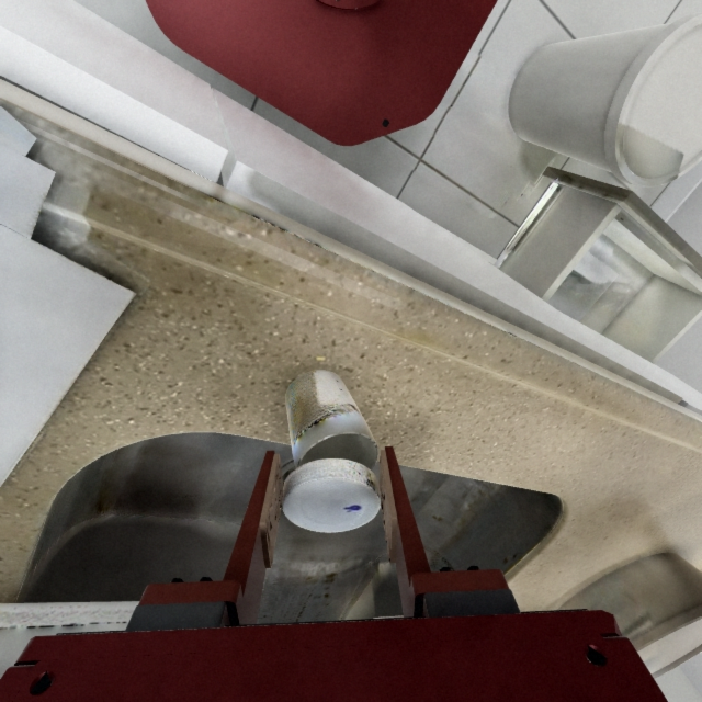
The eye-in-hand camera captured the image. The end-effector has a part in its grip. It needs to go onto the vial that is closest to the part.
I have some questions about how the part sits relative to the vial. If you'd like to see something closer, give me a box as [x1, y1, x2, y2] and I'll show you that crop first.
[200, 380, 400, 580]
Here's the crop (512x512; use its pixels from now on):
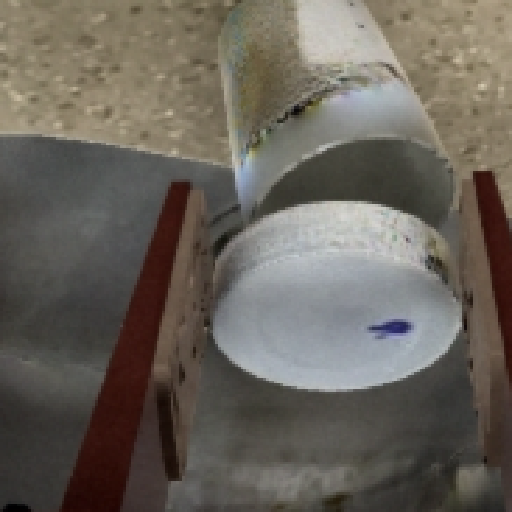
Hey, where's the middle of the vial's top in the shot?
[355, 214]
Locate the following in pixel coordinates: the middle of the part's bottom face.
[336, 276]
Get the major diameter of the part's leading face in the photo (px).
243
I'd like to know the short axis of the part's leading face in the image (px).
142
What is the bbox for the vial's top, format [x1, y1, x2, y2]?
[247, 135, 456, 287]
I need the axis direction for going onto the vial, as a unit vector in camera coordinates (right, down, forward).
[-0.28, -0.55, 0.79]
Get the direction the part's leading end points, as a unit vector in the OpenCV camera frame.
[-0.04, -0.61, 0.79]
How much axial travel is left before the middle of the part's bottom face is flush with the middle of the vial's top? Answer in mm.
7 mm
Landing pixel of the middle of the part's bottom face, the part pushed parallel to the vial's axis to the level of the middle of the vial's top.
[327, 244]
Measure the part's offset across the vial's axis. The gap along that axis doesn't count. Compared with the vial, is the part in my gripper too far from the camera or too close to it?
It's too far from the camera.
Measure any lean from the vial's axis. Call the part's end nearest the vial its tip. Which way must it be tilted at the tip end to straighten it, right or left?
left
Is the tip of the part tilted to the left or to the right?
The tip is tilted to the right.
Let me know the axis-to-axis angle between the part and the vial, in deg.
14
